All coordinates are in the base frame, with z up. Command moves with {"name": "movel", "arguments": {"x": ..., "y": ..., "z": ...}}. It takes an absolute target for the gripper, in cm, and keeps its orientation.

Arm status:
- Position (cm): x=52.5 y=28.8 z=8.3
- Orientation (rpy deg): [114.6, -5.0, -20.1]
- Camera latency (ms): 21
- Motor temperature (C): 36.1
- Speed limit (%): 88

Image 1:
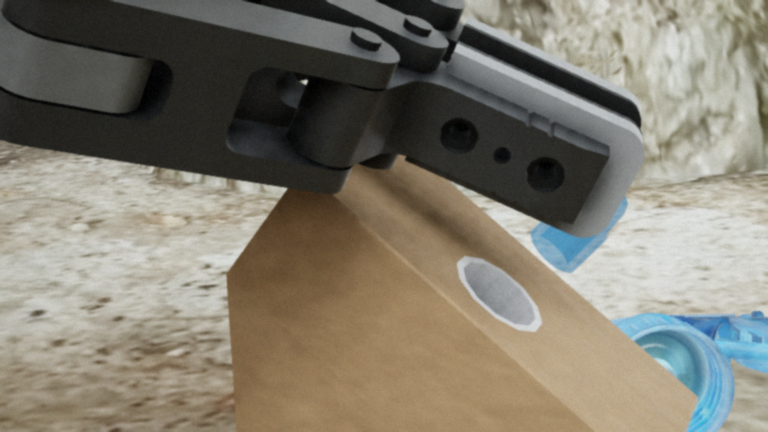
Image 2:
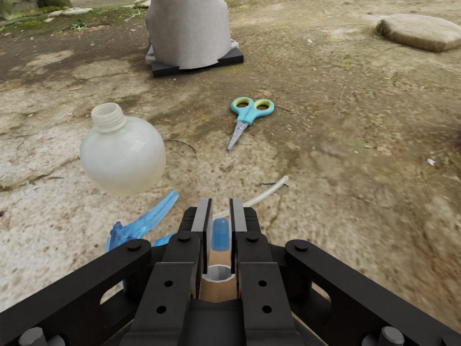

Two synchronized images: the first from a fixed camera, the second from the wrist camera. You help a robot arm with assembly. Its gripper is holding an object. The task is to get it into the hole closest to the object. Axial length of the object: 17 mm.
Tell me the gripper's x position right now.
52.5 cm
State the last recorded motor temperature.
36.1 C
